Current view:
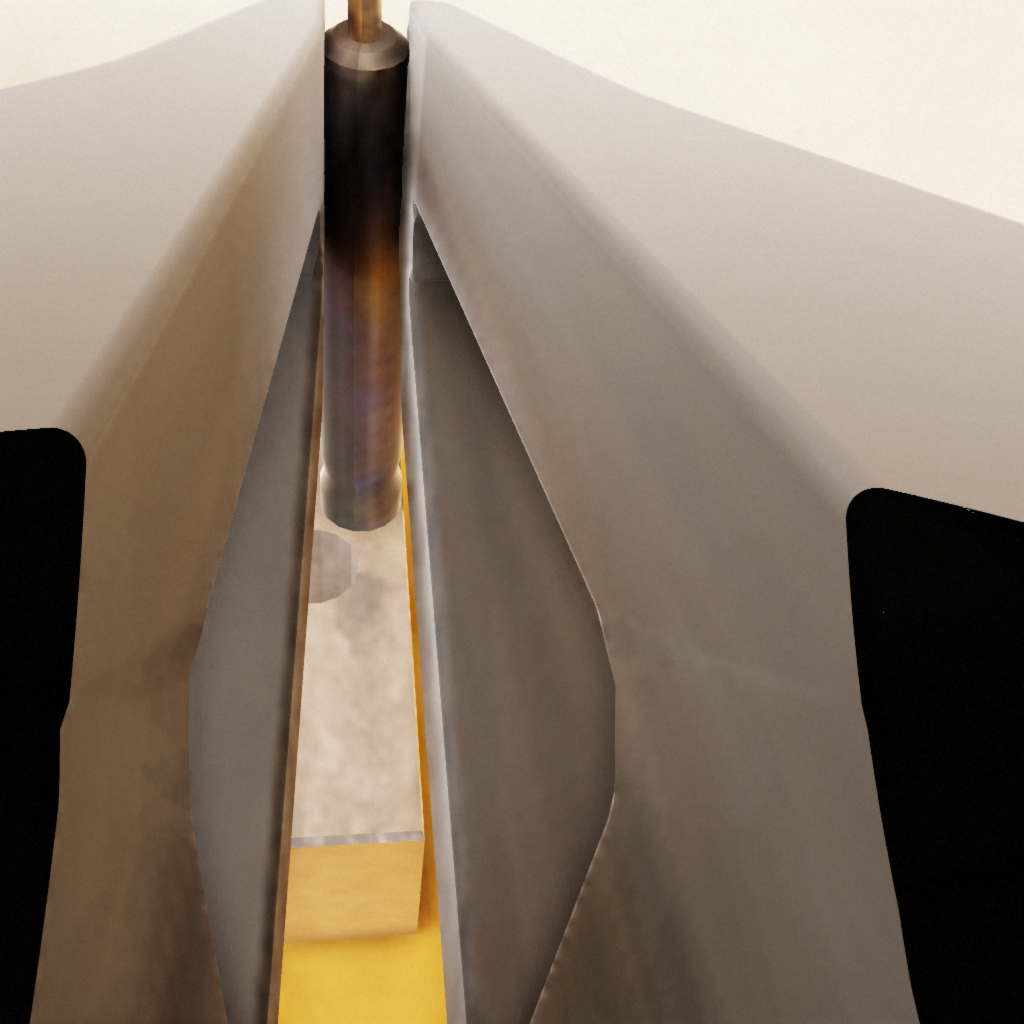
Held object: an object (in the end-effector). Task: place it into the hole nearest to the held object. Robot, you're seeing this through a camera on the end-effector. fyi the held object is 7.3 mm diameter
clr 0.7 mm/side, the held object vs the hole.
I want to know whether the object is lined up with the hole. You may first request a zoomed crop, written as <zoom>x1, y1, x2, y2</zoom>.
<zoom>140, 290, 620, 770</zoom>
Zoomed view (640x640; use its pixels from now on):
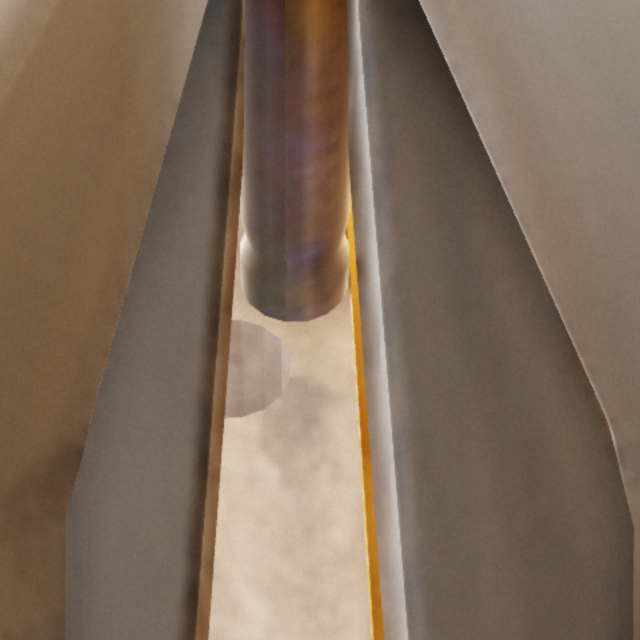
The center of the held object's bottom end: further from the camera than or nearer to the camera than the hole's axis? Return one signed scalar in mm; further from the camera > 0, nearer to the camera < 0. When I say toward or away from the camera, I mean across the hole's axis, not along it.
3
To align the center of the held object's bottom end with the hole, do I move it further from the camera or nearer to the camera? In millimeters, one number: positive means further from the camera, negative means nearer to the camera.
-3
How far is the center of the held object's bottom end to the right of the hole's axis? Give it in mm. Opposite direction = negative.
5
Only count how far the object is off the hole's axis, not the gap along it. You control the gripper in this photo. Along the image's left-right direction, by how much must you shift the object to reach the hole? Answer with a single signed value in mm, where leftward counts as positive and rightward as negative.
+5 mm
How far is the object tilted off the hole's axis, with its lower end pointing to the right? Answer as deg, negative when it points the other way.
0
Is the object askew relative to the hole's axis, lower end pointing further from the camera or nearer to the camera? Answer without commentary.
further
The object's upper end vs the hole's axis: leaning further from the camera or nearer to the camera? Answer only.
nearer
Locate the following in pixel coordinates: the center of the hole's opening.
(228, 367)
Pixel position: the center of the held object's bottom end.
(294, 285)
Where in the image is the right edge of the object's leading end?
(348, 284)
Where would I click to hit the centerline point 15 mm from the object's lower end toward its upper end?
(295, 134)
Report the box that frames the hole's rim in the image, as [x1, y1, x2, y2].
[164, 320, 291, 418]
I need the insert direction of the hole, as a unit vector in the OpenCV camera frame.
[-0.09, 0.66, 0.75]
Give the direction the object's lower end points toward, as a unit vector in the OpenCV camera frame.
[-0.10, 0.62, 0.78]
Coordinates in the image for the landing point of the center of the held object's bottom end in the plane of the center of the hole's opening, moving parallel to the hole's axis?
(294, 335)
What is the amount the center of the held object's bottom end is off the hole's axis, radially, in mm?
5
